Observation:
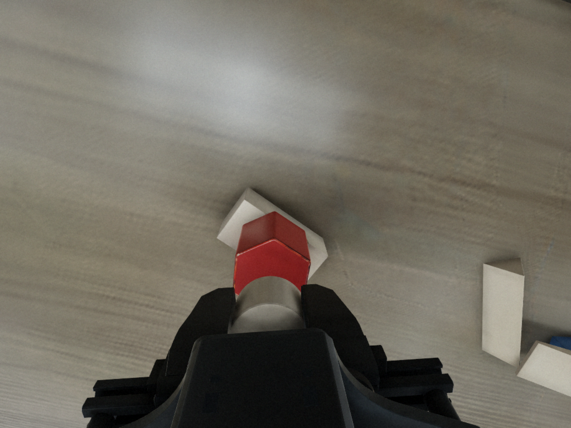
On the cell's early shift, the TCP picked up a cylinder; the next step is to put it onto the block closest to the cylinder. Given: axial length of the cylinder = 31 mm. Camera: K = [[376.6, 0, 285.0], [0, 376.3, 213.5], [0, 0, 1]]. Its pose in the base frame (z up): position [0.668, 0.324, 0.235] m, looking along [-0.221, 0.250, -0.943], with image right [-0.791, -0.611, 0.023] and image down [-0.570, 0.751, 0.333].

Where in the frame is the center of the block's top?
(271,277)
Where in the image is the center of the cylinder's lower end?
(270,309)
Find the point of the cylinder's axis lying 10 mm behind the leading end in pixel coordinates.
(270,319)
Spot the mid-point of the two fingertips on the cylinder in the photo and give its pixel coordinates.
(269,310)
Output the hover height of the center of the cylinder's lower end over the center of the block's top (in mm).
31.9
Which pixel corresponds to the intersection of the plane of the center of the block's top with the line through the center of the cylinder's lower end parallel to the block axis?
(271,272)
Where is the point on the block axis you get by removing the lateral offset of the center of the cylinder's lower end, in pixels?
(270,315)
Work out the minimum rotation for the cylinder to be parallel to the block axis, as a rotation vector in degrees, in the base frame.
[-10, -7, 0]
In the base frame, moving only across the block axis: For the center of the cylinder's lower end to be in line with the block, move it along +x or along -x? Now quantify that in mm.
1.7 mm -x
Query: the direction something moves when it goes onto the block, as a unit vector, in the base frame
[0.00, 0.00, -1.00]
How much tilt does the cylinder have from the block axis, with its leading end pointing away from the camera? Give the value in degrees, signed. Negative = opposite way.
12
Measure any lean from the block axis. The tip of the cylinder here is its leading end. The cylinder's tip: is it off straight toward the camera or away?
Away, by 12°.
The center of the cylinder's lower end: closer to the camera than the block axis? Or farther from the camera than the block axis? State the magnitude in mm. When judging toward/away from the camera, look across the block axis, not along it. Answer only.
2.9 mm closer
